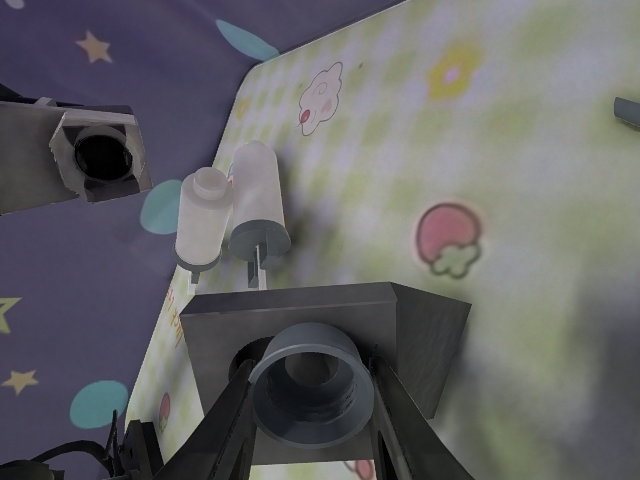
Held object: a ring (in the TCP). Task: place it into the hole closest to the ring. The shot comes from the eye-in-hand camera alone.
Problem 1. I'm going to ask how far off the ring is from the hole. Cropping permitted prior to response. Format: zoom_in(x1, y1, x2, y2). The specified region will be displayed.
zoom_in(130, 170, 440, 480)
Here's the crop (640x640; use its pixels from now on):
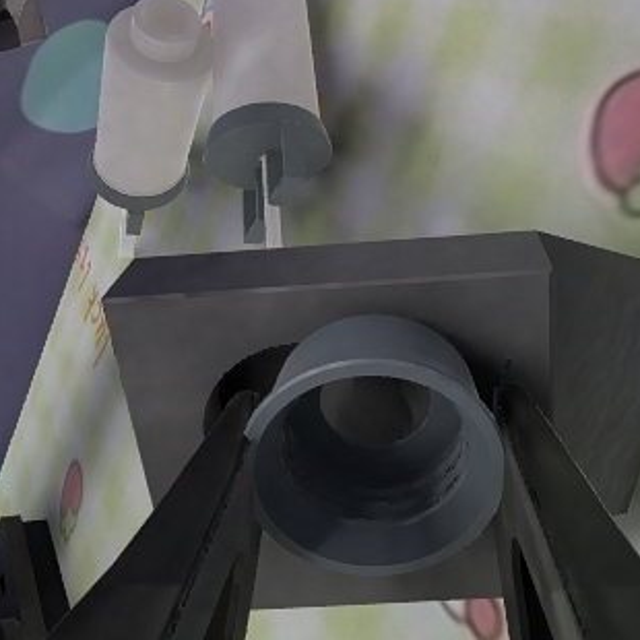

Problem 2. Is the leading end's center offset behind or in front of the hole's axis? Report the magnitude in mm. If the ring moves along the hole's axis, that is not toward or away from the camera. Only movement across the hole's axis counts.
In front, 9.3 mm

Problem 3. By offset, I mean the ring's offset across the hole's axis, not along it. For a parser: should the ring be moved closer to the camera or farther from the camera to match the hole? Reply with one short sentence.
It should be moved farther from the camera.

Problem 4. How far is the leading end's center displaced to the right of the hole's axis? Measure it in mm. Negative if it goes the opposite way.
9.8

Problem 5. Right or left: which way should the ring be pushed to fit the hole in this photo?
It should be pushed to the left.
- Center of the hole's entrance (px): x=309, y=434
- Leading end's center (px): x=375, y=398
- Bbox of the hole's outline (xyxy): [203, 343, 415, 516]
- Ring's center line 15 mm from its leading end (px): x=372, y=474
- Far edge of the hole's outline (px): x=300, y=515
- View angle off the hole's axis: 43 degrees
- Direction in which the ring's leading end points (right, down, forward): [0.00, -0.30, 0.95]
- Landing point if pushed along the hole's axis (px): x=375, y=392
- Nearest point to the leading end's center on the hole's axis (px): x=308, y=440
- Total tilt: 1 degree
